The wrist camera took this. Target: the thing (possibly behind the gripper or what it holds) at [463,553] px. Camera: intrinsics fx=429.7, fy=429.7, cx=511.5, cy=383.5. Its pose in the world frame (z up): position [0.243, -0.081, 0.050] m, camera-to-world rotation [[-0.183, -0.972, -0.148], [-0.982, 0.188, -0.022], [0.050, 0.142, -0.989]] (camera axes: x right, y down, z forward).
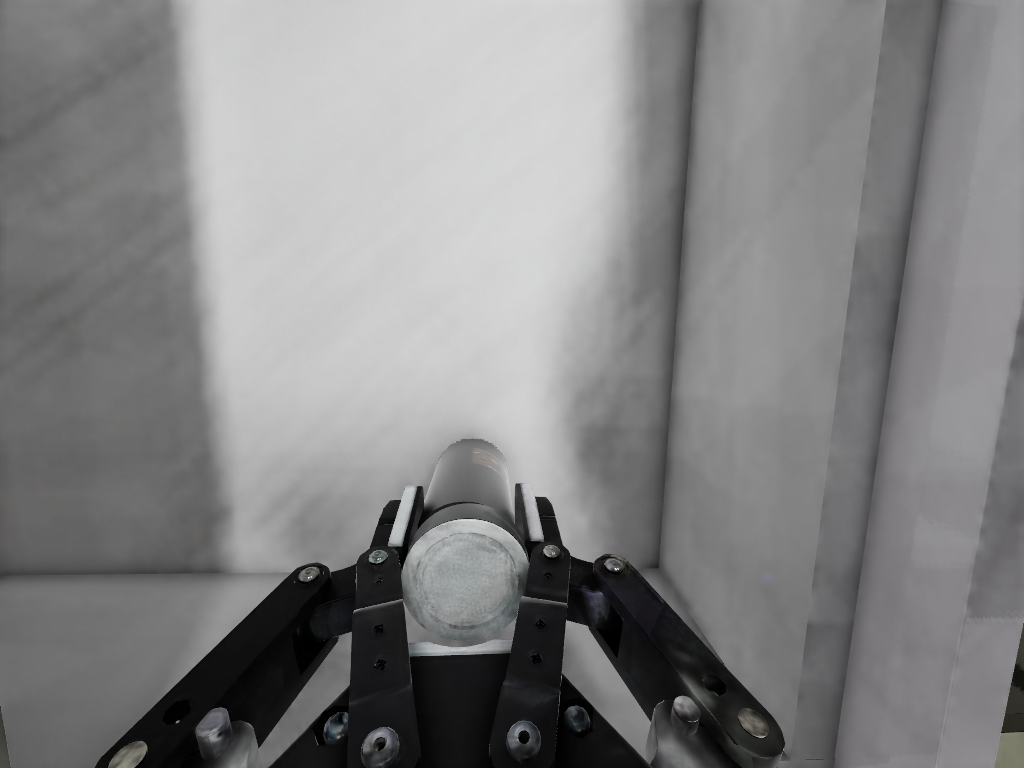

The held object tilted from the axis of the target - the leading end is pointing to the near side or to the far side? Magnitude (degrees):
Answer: Far side, 1°
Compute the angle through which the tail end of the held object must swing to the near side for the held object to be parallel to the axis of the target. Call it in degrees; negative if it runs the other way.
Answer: -1
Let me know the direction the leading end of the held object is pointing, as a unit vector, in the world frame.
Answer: [-0.02, 0.01, -1.00]
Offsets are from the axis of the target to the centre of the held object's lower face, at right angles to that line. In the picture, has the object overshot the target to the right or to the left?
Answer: It has overshot to the right.
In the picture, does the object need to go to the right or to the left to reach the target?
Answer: It needs to go to the left.
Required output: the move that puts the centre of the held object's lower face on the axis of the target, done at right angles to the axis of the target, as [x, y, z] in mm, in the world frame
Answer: [-4.0, 3.2, 0.0]
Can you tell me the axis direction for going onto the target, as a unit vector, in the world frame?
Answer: [0.00, 0.00, -1.00]
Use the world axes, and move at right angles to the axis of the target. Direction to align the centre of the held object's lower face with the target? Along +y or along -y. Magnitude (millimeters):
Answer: +y, 3 mm
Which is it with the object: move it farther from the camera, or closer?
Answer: Move it farther from the camera, 5 mm.
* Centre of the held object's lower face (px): (468, 560)
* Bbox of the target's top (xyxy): [409, 501, 517, 602]
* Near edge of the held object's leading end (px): (474, 503)
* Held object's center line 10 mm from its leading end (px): (466, 576)
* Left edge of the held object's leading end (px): (407, 555)
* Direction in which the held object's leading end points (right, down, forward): [-0.05, -0.12, 0.99]
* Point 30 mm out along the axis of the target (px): (457, 605)
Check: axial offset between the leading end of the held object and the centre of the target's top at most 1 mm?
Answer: No
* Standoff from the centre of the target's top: 13 mm
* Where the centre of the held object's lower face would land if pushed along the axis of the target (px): (469, 541)
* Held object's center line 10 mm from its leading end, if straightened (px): (466, 577)
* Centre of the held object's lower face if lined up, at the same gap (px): (461, 572)
